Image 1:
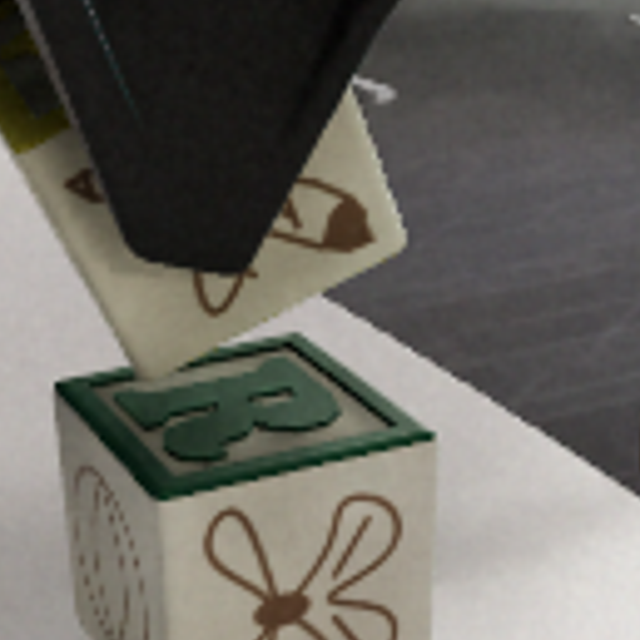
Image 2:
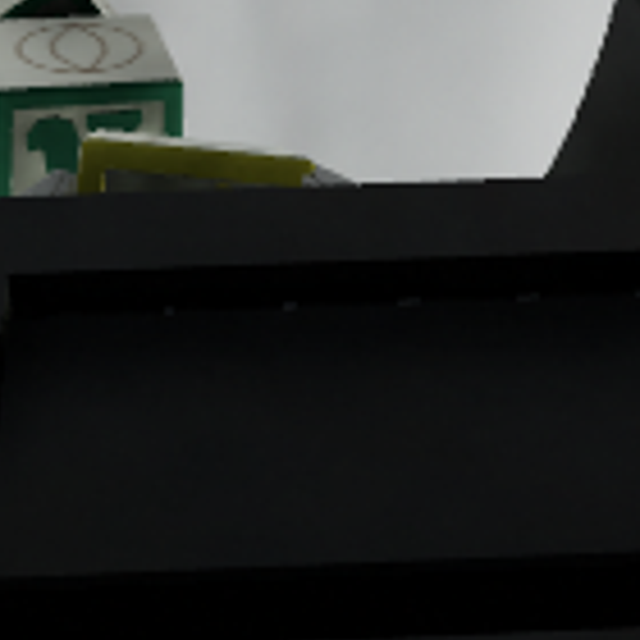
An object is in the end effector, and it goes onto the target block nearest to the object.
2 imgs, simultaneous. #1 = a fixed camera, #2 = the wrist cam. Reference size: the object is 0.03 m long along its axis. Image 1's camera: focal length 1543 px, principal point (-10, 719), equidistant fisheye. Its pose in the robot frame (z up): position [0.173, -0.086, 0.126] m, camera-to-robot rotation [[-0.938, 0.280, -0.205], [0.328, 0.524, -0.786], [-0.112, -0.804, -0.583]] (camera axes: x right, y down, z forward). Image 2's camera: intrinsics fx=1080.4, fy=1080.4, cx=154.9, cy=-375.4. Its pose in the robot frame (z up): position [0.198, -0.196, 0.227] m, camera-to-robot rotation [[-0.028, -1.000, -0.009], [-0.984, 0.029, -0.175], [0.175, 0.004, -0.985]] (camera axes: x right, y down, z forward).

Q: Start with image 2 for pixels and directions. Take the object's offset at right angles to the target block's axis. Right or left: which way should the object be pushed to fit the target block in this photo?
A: It should be pushed to the left.

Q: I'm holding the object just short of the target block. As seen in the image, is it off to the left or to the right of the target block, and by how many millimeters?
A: To the right, 11 mm

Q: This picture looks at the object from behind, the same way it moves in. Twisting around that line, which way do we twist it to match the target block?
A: Counterclockwise.

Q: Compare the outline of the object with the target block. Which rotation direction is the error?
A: Clockwise

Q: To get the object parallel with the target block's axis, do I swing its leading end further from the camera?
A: No

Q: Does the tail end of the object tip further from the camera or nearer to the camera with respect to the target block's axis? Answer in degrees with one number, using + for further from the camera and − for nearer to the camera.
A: -25

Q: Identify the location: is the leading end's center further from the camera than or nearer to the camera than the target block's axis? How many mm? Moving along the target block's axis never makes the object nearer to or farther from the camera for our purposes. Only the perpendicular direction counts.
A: Further, 8 mm

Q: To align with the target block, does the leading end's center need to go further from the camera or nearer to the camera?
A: Nearer
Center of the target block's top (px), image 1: (237, 402)
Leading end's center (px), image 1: (226, 246)
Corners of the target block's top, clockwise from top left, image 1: (46, 378), (303, 325), (446, 433), (154, 499)
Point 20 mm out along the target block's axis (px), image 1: (228, 210)
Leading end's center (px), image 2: (183, 251)
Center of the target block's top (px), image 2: (88, 181)
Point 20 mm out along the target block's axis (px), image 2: (104, 257)
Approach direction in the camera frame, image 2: [-0.17, 0.00, 0.98]
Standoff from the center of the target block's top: 12 mm
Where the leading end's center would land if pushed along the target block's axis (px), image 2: (168, 208)
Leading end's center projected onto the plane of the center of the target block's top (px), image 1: (231, 349)
